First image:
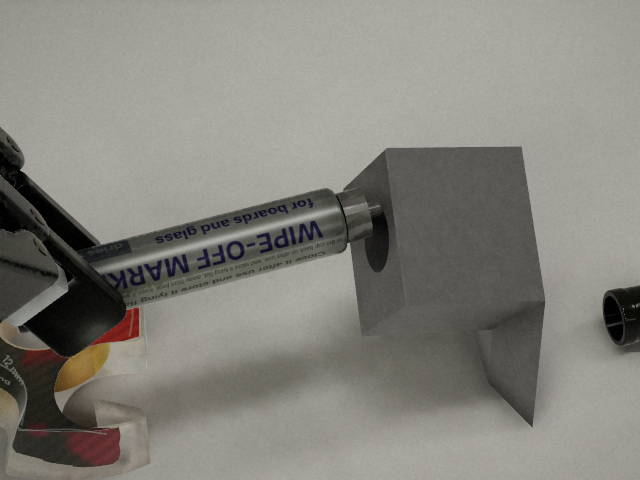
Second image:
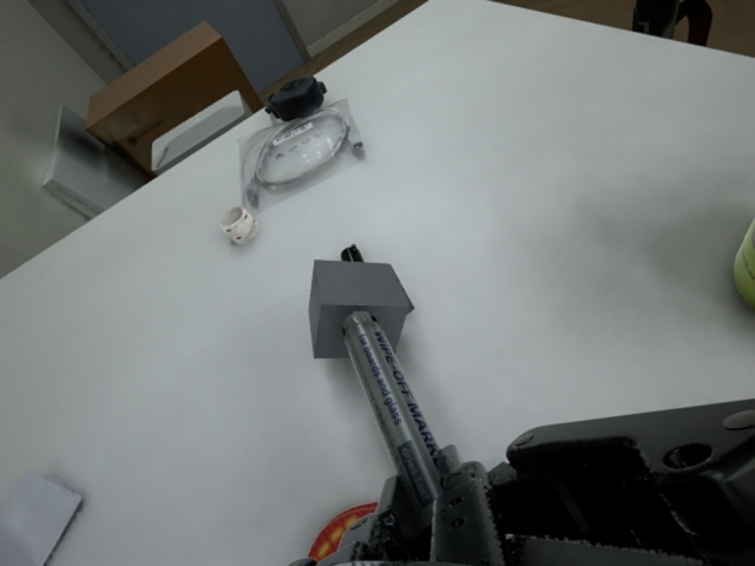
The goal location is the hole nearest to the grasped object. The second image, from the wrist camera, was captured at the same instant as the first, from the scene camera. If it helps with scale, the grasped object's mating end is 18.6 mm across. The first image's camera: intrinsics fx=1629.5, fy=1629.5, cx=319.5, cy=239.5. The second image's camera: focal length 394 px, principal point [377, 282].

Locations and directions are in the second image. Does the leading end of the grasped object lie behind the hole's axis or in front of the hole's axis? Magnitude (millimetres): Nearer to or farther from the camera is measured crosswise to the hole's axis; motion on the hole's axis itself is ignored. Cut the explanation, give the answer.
12.9 mm in front

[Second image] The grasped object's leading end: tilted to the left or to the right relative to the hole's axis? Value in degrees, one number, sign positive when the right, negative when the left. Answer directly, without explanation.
-7

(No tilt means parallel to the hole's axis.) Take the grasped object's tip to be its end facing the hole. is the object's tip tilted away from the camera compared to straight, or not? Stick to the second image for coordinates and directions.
no

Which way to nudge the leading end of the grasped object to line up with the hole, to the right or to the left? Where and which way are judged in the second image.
Right

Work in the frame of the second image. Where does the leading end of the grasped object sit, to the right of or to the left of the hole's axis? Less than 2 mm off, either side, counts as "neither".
neither

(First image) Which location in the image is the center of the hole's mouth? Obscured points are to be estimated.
[376, 238]

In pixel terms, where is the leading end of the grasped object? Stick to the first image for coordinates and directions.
[383, 206]

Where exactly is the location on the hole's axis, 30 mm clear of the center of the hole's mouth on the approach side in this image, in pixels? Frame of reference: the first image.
[275, 241]

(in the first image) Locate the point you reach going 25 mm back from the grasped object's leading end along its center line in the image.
[297, 229]

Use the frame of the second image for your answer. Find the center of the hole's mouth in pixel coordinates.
[360, 328]

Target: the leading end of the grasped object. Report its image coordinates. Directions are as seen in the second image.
[353, 312]

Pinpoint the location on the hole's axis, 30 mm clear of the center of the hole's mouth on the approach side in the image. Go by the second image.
[372, 370]

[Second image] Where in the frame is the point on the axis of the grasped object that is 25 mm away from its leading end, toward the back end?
[370, 351]

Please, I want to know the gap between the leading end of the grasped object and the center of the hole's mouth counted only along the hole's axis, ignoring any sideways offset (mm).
1.5

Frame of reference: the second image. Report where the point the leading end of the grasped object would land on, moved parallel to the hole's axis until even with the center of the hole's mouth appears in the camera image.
[352, 310]

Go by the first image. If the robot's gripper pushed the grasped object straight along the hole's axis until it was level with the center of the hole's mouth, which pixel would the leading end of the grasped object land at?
[388, 206]

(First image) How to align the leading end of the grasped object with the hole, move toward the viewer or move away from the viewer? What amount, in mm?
9.5 mm away

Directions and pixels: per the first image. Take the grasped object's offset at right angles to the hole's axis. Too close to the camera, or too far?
Too close.

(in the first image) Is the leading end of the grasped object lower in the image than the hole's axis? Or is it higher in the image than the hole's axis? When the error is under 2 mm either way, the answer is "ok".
Higher

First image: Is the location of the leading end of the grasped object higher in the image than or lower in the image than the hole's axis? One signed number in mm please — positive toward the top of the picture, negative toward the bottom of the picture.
8.8

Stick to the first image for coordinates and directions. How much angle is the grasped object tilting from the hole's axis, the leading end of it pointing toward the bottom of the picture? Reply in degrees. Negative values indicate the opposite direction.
-13

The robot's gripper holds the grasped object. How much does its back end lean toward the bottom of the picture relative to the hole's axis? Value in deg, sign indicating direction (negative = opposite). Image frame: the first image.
13
